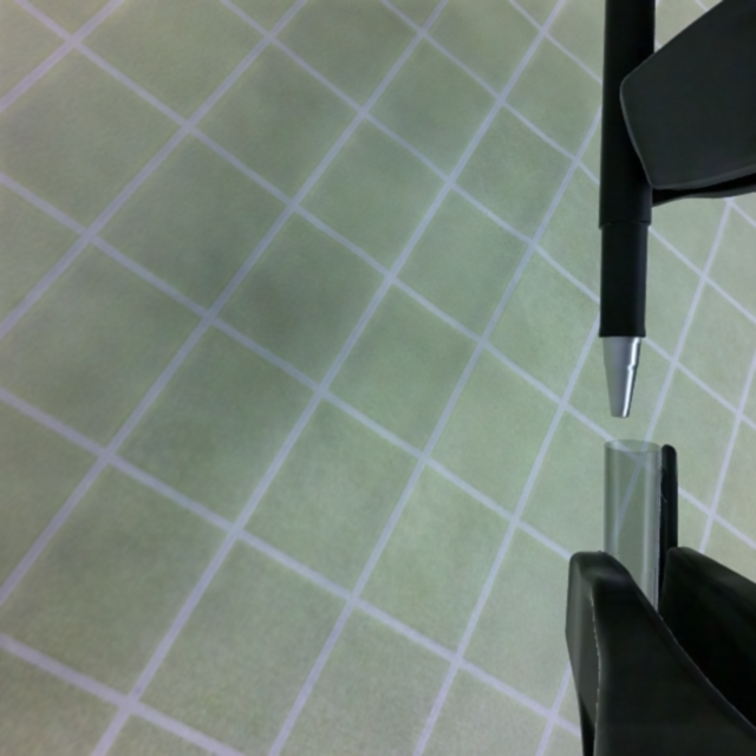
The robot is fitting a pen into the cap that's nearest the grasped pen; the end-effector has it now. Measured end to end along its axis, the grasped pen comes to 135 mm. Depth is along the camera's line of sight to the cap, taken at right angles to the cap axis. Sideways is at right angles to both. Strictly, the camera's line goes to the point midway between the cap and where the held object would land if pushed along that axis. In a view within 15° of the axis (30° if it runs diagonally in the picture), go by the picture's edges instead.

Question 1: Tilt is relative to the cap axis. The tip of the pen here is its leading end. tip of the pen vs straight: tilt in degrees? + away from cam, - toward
-6°

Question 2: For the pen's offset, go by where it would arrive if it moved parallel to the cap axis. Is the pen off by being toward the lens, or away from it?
Away from the lens, 3.9 mm.

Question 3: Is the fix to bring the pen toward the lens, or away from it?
Toward the lens, 3.9 mm.

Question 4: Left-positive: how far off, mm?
2.2 mm

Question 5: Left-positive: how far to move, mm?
-2.2 mm

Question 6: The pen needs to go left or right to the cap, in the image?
Right
